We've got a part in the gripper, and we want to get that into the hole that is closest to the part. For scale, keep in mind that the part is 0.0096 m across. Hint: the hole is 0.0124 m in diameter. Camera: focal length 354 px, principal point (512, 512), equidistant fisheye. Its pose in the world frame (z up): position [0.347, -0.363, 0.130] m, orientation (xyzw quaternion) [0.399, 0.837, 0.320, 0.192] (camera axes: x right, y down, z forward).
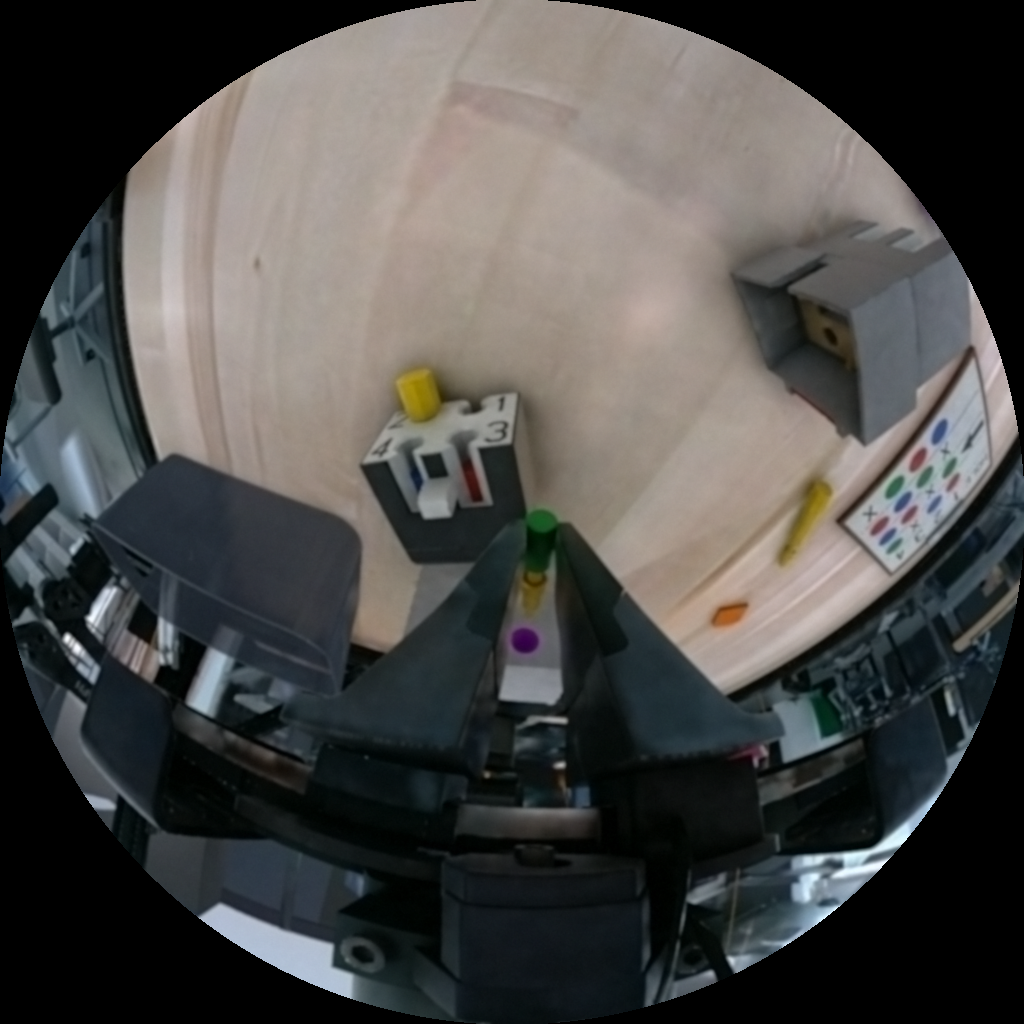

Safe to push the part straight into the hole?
Not yet. Tilt the part's back end 4° to the right, pivoting on its leading end. Move the part 2.0 mm further from the camera. Then push it straight in.
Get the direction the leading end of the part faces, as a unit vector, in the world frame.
[0.81, 0.59, 0.01]
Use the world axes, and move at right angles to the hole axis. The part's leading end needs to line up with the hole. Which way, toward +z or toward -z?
-z
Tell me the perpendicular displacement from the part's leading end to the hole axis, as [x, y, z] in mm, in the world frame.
[-0.7, 1.1, -1.8]
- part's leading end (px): (529, 617)
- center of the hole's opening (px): (524, 640)
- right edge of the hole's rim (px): (537, 643)
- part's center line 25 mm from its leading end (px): (533, 582)
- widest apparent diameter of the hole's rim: 26 px
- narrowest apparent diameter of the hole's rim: 23 px
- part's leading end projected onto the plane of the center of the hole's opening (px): (521, 643)
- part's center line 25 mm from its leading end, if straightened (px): (538, 583)
